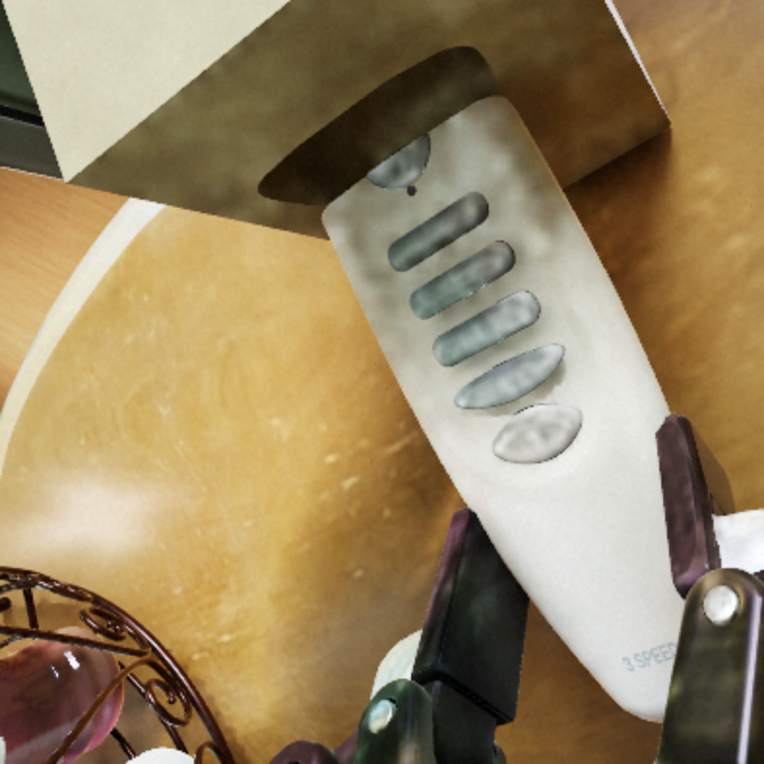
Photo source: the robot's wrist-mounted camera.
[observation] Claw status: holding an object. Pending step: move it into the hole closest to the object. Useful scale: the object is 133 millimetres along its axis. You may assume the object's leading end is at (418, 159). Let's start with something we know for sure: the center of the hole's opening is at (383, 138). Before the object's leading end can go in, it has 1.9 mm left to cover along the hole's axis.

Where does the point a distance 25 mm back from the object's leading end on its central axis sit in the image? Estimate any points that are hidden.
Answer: (472, 264)

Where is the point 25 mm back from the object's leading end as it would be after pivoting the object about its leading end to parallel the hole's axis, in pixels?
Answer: (462, 264)

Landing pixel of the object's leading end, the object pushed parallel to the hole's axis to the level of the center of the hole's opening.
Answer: (414, 152)

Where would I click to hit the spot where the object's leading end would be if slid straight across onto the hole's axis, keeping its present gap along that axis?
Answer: (386, 146)

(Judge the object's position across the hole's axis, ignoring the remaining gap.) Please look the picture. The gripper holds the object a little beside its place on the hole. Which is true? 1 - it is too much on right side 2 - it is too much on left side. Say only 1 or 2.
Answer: 1

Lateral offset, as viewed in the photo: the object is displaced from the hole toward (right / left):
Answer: Right

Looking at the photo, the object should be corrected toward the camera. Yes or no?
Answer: Yes

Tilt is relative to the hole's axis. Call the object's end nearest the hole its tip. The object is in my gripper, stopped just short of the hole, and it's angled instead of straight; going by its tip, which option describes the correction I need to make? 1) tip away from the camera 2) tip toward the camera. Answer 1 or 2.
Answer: 1
